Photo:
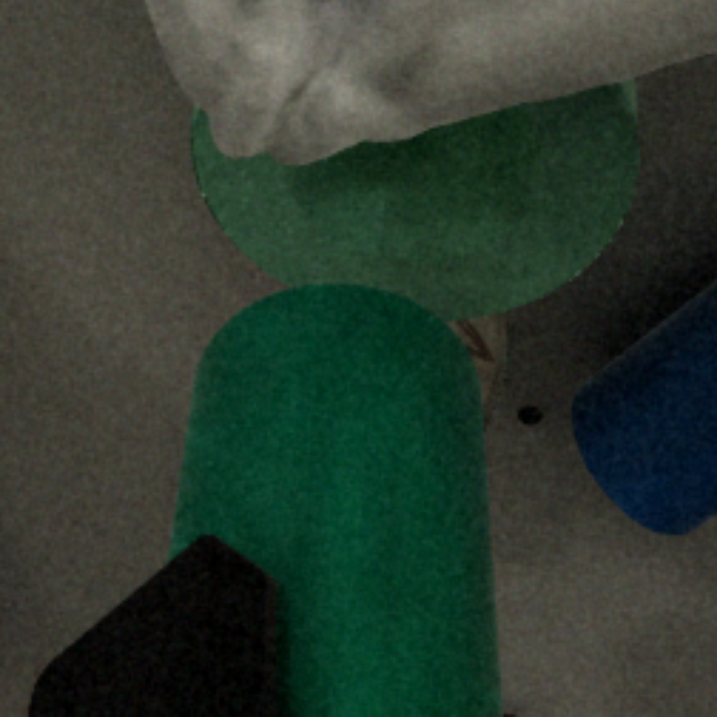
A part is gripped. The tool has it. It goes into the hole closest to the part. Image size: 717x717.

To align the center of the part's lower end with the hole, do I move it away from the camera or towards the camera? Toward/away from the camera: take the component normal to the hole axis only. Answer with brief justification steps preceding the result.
Leading end at (337, 395), hole at (411, 164)
Gap along the axis ≈ 34.4 mm
Pushed straight in, it lands at (366, 175)
Its miss has a component of 16.6 px away from the camera
Scale that way ≈ 6.66 px/mm
Offset = 16.6 / 6.66 = 2.5 mm
Final answer: Towards

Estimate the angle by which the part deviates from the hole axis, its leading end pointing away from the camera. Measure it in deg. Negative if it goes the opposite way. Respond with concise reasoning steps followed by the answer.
Leading end at (337, 395)
30 mm back along its center line: (329, 626)
If it were straight, that would be at (303, 651)
The difference has a component of 25.6 px towards the camera
At about 6.97 px/mm, that's 25.6 / 6.97 = 3.7 mm
Its back end leans asin(3.7 / 30) = 7° that way, so its leading end points away from the camera
Final answer: 7

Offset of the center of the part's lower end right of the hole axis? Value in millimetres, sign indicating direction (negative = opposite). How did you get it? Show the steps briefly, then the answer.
Leading end at (337, 395), hole at (411, 164)
Gap along the axis ≈ 34.4 mm
Pushed straight in, it lands at (366, 175)
Its miss has a component of 43.6 px left
Scale that way ≈ 8.7 px/mm
Offset = 43.6 / 8.7 = 5.0 mm
Final answer: -5.0

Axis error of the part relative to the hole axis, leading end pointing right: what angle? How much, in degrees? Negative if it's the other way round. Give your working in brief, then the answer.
Leading end at (337, 395)
30 mm back along its center line: (329, 626)
If it were straight, that would be at (303, 651)
The difference has a component of 23.1 px right
At about 11.62 px/mm, that's 23.1 / 11.62 = 2.0 mm
Its back end leans asin(2.0 / 30) = 4° that way, so its leading end points left
Final answer: -4
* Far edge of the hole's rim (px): (399, 259)
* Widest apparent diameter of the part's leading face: 287 px
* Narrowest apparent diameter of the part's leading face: 220 px
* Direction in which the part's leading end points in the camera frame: [0.04, -0.51, 0.86]
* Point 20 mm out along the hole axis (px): (399, 284)
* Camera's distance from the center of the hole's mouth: 20.1 cm
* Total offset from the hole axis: 5.6 mm
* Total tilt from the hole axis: 8 deg
